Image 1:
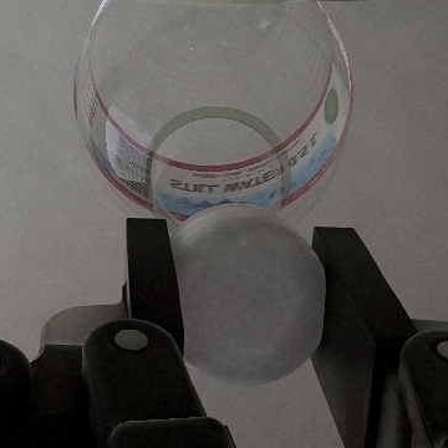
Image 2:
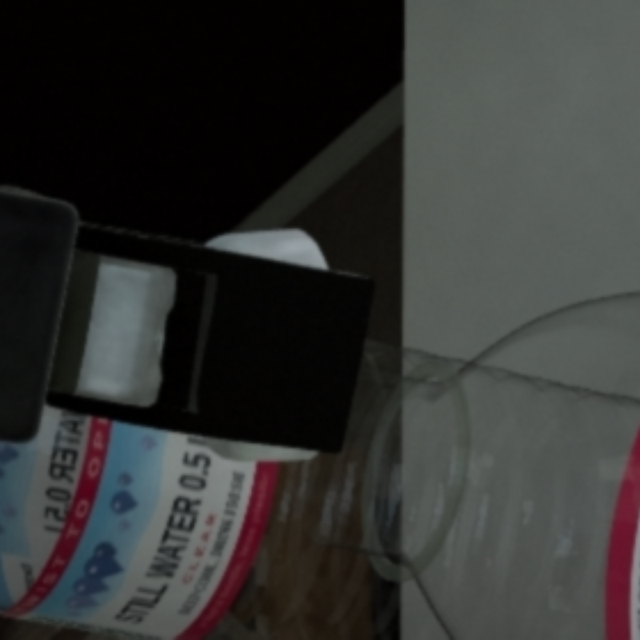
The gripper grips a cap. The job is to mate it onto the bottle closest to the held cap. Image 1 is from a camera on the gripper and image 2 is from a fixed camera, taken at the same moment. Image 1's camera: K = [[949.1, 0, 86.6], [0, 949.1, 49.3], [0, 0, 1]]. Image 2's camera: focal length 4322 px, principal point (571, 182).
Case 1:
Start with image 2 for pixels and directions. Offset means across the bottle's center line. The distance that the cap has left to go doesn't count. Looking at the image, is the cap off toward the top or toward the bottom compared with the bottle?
It's off toward the top of the image.

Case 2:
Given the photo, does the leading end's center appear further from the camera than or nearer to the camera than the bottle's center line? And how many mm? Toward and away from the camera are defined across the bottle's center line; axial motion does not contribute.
further, 3.6 mm

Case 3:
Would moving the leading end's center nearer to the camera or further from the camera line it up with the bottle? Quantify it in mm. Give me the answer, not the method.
nearer, 3.6 mm

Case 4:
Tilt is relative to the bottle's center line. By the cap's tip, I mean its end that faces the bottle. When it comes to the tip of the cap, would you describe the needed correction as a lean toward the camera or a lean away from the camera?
Away

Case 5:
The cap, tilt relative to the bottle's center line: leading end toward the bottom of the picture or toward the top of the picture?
up

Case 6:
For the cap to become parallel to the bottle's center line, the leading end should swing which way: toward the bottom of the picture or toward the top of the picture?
down
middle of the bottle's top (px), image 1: (216, 202)
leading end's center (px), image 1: (235, 285)
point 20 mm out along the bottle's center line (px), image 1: (219, 257)
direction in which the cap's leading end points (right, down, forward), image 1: [0.02, -0.02, 1.00]
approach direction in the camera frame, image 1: [0.11, -0.27, 0.96]
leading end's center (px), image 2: (304, 344)
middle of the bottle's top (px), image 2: (338, 455)
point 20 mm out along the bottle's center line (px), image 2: (190, 425)
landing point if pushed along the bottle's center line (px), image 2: (347, 353)
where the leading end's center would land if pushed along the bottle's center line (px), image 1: (234, 268)
